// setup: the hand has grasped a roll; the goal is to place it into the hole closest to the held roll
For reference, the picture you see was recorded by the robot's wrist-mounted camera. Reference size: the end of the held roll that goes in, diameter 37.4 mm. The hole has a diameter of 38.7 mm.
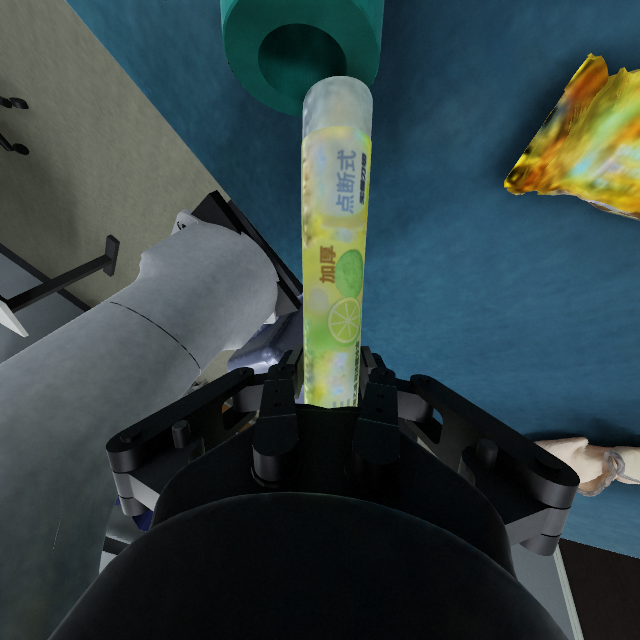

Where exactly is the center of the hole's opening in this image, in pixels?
(303,70)
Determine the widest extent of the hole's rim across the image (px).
91 px
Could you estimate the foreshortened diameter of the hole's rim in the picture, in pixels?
75 px
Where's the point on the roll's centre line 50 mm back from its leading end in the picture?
(335,208)
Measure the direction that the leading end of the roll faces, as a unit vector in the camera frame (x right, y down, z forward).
[0.01, -0.97, -0.25]
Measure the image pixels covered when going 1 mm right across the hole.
2.3
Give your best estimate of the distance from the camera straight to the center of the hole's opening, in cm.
14.8 cm
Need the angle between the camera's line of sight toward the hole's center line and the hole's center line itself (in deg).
56°
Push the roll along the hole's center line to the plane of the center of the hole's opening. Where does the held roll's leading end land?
(337,97)
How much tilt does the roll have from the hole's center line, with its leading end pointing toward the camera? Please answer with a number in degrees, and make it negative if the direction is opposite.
0
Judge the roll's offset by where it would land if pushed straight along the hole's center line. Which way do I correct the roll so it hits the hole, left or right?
left
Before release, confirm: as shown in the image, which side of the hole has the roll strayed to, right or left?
Right
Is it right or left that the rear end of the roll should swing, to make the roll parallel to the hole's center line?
left
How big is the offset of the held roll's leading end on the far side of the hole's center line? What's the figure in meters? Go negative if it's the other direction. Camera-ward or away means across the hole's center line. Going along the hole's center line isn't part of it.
0.016
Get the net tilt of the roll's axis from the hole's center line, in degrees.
2°
